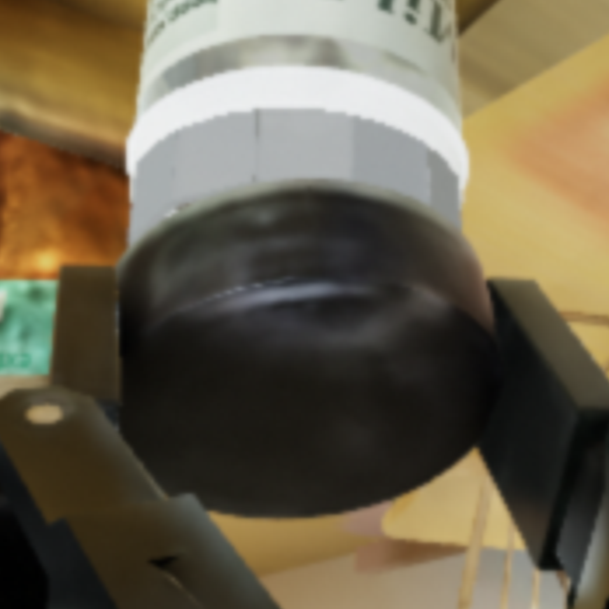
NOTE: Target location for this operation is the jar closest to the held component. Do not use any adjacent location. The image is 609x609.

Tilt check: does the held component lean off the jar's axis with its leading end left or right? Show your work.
Leading end at [293, 318]
10 mm back along its center line: [300, 378]
If it were straight, that would be at [290, 388]
The difference has a component of 9.4 px right
At about 7.82 px/mm, that's 9.4 / 7.82 = 1.2 mm
Its rear end leans asin(1.2 / 10) = 7° that way, so its leading end points left
So: left

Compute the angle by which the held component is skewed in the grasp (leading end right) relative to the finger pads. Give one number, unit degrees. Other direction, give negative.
0

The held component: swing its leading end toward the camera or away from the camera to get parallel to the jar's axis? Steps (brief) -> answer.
If it were straight, the held component would be seen about 64° from end-on
It's seen about 50° from end-on
Its rear end leans 64 - 50 = 14° toward the camera, so its leading end points away from the camera
So: toward

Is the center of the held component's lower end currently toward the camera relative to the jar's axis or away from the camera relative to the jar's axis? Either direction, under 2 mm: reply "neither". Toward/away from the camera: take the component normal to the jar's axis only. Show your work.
Leading end at [293, 318], jar at [293, 268]
Gap along the axis ≈ 7.5 mm
Pushed straight on, it lands at [296, 267]
Its miss has a component of 1.2 px toward the camera
Scale that way ≈ 3.49 px/mm
Offset = 1.2 / 3.49 = 0.3 mm
So: neither

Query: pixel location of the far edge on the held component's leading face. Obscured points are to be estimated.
[293, 431]

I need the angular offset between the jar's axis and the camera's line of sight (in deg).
62
